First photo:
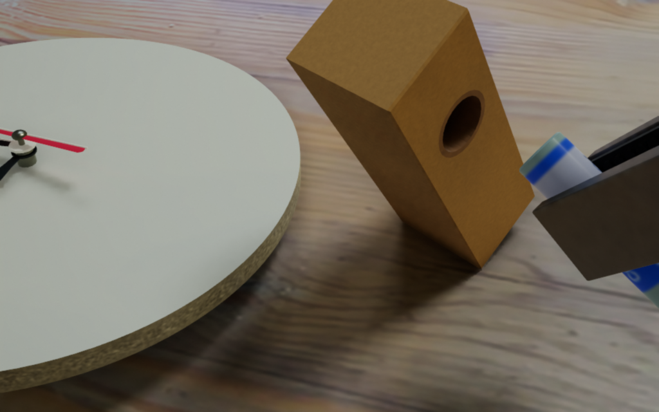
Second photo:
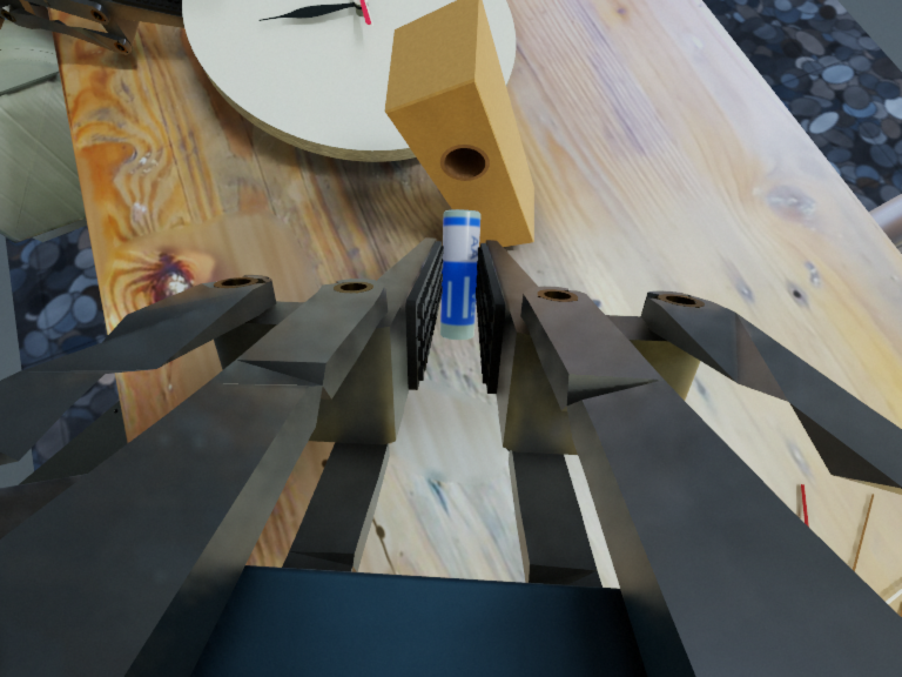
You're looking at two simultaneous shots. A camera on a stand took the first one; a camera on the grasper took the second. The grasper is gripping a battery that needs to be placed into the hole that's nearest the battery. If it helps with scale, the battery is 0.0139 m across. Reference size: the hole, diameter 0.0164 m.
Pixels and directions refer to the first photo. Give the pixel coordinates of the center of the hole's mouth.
(462, 124)
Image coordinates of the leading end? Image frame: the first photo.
(538, 150)
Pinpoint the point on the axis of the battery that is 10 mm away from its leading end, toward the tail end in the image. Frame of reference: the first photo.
(567, 178)
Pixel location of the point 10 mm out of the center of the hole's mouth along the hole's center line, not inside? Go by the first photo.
(492, 139)
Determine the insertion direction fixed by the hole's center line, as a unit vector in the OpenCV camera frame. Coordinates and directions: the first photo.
[-0.70, -0.45, 0.55]
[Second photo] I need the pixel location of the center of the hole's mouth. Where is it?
(464, 164)
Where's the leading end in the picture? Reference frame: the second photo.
(462, 211)
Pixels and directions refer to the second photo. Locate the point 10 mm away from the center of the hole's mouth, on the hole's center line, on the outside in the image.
(463, 185)
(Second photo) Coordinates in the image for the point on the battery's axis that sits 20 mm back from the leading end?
(460, 266)
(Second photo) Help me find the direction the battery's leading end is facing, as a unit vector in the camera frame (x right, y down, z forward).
[0.03, -0.97, -0.25]
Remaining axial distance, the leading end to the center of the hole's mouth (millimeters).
23.9 mm
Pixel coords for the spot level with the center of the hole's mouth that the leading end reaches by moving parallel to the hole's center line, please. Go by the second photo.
(465, 157)
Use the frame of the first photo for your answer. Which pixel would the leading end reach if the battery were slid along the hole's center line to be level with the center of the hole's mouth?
(462, 113)
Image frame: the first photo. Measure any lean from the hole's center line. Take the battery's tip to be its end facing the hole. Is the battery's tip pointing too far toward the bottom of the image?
No
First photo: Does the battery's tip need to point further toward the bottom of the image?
Yes
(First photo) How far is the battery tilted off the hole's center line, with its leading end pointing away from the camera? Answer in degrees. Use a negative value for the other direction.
-21
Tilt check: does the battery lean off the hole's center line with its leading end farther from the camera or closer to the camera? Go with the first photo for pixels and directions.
closer
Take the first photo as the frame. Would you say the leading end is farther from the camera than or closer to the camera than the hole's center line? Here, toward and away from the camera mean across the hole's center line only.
closer
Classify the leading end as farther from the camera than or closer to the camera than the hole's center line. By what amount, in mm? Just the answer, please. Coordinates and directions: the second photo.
3.5 mm closer
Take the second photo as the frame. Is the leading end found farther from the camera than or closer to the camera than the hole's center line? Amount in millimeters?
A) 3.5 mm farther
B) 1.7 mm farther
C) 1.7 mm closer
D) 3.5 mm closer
D
